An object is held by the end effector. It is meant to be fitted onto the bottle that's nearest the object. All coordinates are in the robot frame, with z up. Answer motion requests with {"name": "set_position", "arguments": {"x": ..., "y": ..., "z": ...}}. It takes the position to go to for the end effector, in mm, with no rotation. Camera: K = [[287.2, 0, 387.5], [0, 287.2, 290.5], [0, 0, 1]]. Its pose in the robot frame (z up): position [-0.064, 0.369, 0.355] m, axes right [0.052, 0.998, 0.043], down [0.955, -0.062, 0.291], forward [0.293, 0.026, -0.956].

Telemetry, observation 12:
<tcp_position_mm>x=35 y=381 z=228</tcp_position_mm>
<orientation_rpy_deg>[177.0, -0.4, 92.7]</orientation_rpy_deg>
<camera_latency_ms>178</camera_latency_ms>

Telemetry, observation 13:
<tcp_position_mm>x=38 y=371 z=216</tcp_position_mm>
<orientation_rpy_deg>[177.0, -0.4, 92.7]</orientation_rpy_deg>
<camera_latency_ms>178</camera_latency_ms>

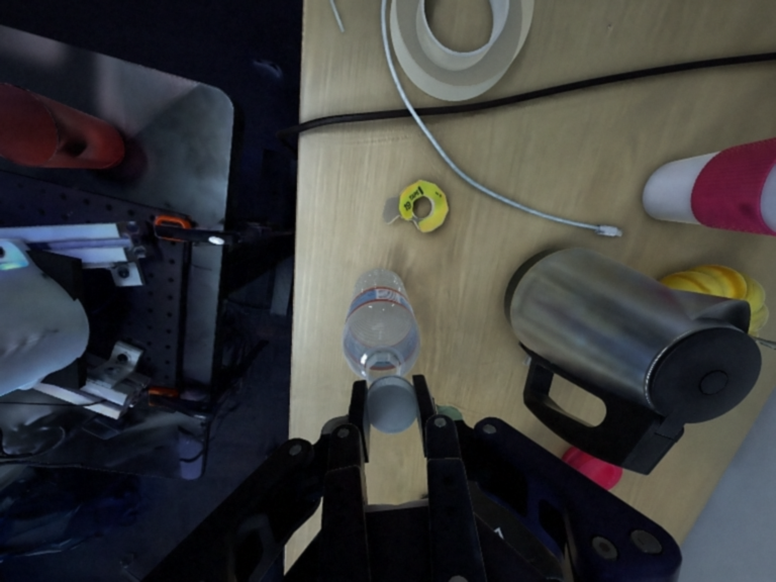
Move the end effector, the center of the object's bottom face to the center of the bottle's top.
{"name": "set_position", "arguments": {"x": 39, "y": 367, "z": 190}}
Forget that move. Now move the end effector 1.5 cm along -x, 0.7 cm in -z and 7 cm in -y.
{"name": "set_position", "arguments": {"x": 23, "y": 301, "z": 209}}
